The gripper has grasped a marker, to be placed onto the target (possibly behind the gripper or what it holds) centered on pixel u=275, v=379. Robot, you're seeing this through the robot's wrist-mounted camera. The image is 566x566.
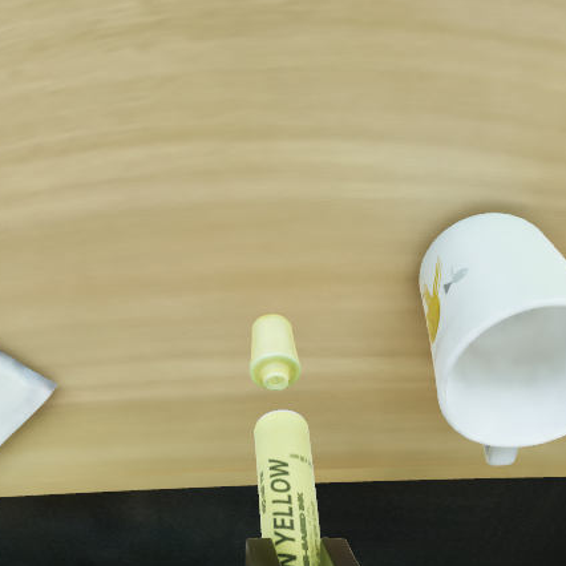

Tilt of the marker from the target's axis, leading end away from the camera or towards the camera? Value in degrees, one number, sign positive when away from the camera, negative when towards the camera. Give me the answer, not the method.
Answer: +1
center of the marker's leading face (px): (280, 427)
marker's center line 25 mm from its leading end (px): (286, 485)
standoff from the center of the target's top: 21 mm
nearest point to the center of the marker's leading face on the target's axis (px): (279, 422)
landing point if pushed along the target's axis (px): (277, 384)
